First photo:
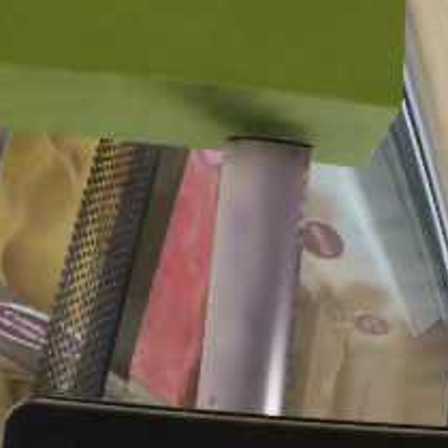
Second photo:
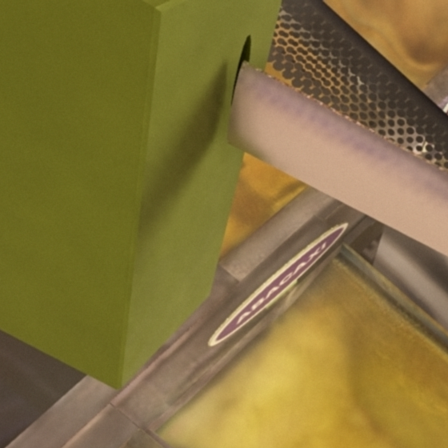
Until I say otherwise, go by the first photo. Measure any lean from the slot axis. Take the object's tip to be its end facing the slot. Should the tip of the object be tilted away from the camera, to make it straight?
Yes
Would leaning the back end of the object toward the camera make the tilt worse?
No
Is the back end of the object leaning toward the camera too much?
No
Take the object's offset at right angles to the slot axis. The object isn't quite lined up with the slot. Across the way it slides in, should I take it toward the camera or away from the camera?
away
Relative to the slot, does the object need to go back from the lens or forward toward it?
Back from the lens, 5.0 mm.
